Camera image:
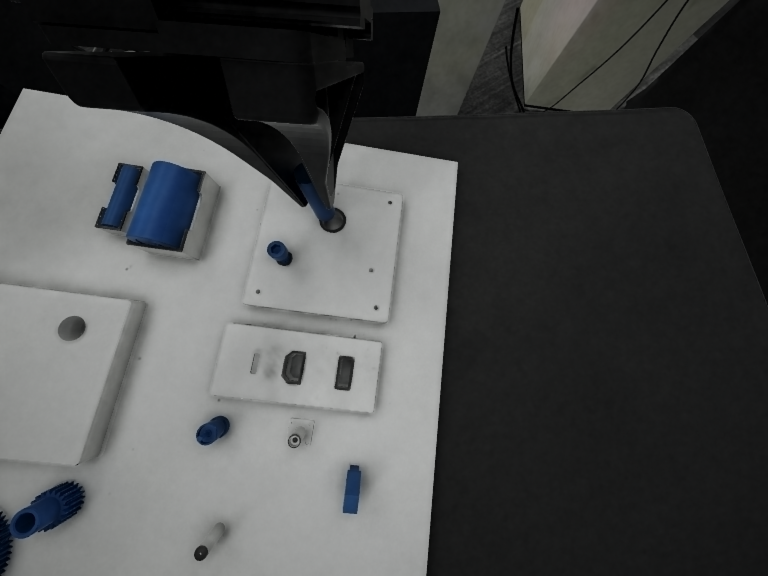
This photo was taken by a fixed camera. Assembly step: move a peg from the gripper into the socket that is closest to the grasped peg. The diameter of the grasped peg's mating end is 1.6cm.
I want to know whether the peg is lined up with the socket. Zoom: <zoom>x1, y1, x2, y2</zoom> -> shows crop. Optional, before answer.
<zoom>270, 160, 370, 260</zoom>
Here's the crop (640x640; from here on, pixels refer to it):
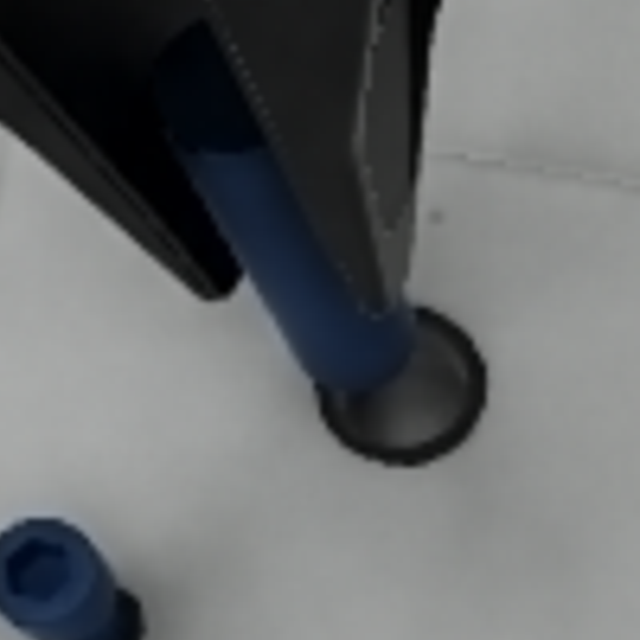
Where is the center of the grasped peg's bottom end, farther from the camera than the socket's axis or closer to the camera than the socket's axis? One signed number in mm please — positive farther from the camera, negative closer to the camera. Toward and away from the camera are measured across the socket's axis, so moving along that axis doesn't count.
6
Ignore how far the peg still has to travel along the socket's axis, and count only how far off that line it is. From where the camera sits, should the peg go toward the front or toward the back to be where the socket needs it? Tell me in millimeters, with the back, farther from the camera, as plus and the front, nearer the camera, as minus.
-6 mm
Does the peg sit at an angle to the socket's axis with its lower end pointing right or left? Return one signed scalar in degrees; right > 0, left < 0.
4.2
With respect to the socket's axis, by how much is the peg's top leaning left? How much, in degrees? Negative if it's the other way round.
4.2
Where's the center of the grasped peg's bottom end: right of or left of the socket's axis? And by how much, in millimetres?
Left, 4 mm
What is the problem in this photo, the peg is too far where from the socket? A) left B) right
A
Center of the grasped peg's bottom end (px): (354, 335)
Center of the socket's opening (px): (401, 383)
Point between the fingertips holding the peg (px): (313, 290)
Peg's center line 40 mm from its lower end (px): (265, 147)
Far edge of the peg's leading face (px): (338, 279)
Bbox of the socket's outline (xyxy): [333, 323, 467, 446]
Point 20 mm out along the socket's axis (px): (379, 305)
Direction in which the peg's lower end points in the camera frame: [-0.01, 0.18, 0.98]
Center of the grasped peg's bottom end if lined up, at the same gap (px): (397, 369)
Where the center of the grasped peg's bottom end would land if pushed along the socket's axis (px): (359, 350)
